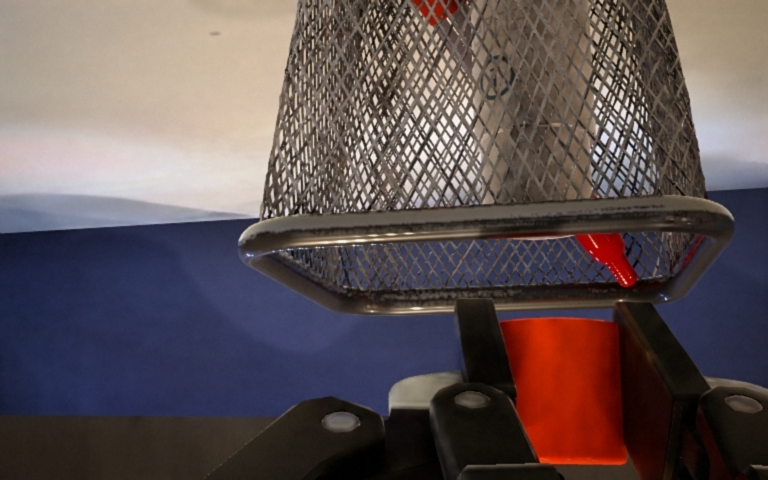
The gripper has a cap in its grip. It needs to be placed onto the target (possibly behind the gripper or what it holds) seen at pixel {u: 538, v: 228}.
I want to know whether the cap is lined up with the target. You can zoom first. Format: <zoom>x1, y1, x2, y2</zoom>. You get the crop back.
<zoom>250, 80, 650, 480</zoom>
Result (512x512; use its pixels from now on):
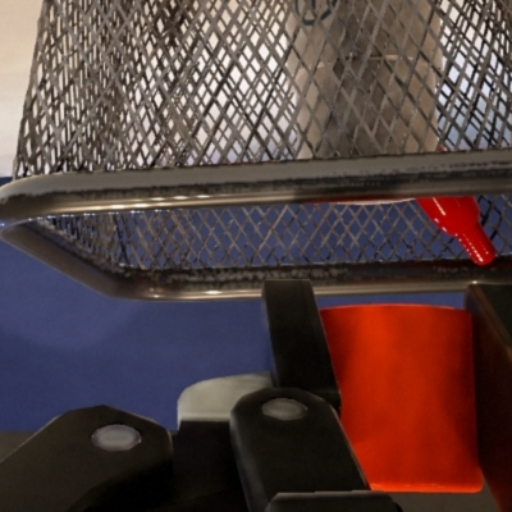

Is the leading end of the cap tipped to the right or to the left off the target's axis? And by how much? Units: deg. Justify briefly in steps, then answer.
Leading end at (382,317)
20 mm back along its center line: (387,454)
If it were straight, that would be at (388,454)
The difference has a component of 1.5 px to the left
At about 6.96 px/mm, that's 1.5 / 6.96 = 0.2 mm
Its rear end leans asin(0.2 / 20) = 1° that way, so its leading end points to the right
Final answer: 1 deg right

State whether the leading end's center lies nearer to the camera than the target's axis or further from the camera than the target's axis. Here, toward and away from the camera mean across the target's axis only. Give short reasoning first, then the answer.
Leading end at (382,317), target at (368,190)
Gap along the axis ≈ 23.5 mm
Pushed straight on, it lands at (375,166)
Its miss has a component of 24.0 px nearer to the camera
Scale that way ≈ 1.42 px/mm
Offset = 24.0 / 1.42 = 16.9 mm
Final answer: nearer

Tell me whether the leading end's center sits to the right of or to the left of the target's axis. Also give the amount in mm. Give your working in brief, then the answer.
Leading end at (382,317), target at (368,190)
Gap along the axis ≈ 23.5 mm
Pushed straight on, it lands at (375,166)
Its miss has a component of 7.8 px to the right
Scale that way ≈ 6.27 px/mm
Offset = 7.8 / 6.27 = 1.2 mm
Final answer: 1.2 mm right

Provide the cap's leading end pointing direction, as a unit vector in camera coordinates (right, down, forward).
[0.01, -0.97, 0.24]
